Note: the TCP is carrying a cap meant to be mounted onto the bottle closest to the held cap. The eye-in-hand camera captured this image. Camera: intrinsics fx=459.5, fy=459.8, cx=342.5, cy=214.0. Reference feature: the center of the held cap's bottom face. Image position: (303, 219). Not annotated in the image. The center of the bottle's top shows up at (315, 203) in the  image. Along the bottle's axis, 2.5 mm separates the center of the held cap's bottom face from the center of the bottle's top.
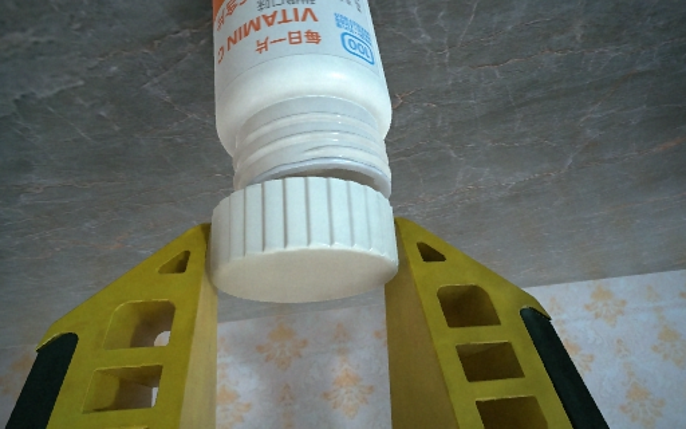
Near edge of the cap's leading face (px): (297, 176)
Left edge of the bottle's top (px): (237, 212)
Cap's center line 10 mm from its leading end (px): (305, 260)
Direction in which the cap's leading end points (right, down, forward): [-0.08, -0.91, 0.41]
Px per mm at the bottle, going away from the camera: 1.9
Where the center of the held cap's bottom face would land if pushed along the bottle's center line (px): (302, 210)
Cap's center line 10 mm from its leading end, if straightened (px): (308, 259)
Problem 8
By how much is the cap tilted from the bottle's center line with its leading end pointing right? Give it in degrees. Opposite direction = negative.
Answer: 4
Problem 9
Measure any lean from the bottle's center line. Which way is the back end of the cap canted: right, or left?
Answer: It's canted left.
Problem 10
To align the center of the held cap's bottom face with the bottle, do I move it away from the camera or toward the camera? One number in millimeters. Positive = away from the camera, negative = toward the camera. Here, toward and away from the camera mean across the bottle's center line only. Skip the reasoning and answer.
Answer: -2.9
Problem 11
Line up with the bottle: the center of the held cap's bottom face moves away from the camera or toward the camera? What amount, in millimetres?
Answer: Toward, 2.9 mm
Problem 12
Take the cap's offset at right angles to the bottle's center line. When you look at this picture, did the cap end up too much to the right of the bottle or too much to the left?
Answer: left
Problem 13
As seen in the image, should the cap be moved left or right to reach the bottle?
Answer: Right
